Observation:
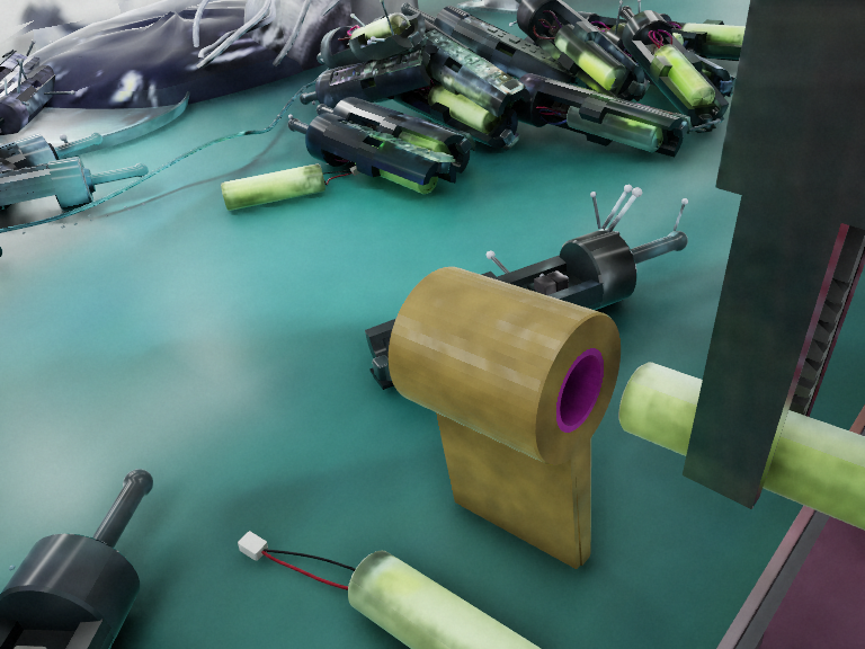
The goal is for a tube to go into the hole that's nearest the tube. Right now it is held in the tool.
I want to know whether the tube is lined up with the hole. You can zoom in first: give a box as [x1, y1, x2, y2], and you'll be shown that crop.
[355, 139, 865, 649]
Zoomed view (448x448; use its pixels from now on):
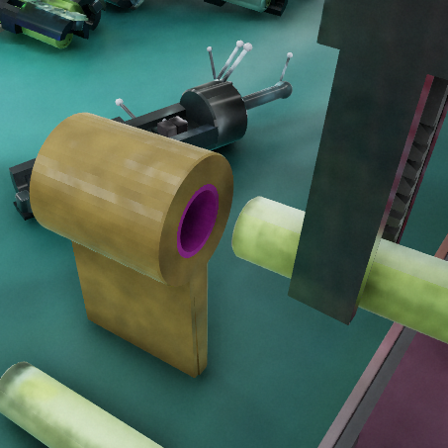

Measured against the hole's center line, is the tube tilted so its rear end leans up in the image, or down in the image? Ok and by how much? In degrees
0°

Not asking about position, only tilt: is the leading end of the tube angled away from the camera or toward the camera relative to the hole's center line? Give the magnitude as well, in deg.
Toward, 1°

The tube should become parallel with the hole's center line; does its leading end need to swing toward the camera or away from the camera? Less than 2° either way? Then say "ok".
ok

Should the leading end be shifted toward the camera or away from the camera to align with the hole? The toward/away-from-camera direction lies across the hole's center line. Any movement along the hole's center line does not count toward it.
Toward

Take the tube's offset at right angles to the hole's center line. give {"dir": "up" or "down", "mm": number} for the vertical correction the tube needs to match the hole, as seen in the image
{"dir": "down", "mm": 3.0}

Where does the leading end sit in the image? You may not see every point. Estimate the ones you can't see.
(245, 225)

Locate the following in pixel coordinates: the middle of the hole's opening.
(198, 221)

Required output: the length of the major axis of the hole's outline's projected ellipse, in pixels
66 px

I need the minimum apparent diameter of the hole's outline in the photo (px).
28 px

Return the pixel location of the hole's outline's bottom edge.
(186, 252)

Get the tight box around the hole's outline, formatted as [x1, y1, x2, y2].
[180, 190, 215, 252]

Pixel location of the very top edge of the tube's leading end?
(256, 195)

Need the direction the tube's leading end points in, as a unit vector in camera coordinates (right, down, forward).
[-0.75, -0.29, 0.59]

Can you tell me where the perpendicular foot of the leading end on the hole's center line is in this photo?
(237, 236)

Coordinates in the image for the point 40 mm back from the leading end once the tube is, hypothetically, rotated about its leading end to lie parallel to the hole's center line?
(436, 297)

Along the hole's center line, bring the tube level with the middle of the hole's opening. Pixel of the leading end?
(205, 210)
